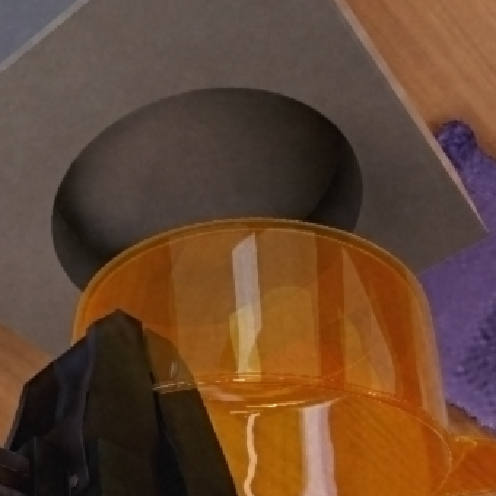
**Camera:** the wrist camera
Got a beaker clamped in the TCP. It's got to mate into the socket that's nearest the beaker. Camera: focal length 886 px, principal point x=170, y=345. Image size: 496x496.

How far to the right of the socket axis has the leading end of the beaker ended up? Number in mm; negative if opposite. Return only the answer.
4.1
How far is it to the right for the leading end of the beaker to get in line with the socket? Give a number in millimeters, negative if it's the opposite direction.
-4.1
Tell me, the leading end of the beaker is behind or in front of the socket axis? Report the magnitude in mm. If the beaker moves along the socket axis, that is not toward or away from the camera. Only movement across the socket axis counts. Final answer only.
3.4 mm in front
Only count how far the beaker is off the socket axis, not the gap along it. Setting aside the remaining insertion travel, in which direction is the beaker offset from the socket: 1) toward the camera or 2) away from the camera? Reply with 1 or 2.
1
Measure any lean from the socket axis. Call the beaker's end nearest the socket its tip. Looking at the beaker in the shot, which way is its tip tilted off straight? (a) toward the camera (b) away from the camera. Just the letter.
a
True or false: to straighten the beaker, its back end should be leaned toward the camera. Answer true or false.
true
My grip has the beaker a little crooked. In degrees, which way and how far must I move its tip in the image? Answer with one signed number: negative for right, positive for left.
11°
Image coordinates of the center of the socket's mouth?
x=208, y=223
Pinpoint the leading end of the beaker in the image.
x=250, y=323
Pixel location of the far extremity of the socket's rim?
x=233, y=321
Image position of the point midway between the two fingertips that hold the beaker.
x=104, y=356
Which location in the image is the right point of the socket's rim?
x=362, y=183
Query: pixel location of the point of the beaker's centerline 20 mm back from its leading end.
x=250, y=399
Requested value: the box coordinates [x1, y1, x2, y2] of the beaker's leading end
[80, 213, 424, 403]
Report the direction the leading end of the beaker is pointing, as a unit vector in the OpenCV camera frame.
[0.04, -0.85, 0.52]
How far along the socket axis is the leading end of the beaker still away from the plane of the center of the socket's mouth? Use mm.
40.1 mm
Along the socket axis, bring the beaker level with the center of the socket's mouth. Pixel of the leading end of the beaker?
x=221, y=209
